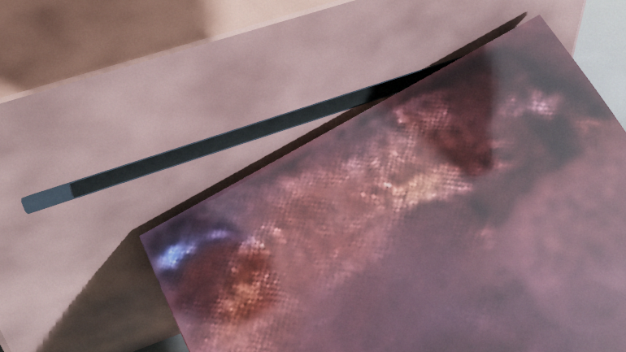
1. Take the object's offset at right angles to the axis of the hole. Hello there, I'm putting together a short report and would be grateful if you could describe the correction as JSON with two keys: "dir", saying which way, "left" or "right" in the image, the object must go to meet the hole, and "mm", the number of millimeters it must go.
{"dir": "left", "mm": 4.2}

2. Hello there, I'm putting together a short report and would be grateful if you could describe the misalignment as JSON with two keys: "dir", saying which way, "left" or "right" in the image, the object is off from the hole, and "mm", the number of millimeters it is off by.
{"dir": "right", "mm": 4.2}

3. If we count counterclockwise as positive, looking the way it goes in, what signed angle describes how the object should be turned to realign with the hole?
-17°

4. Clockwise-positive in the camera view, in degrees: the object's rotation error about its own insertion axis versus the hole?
-17°

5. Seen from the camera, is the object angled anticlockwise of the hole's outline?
Yes

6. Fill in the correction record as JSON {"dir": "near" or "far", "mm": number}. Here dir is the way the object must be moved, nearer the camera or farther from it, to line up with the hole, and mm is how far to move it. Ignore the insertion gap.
{"dir": "near", "mm": 4.2}
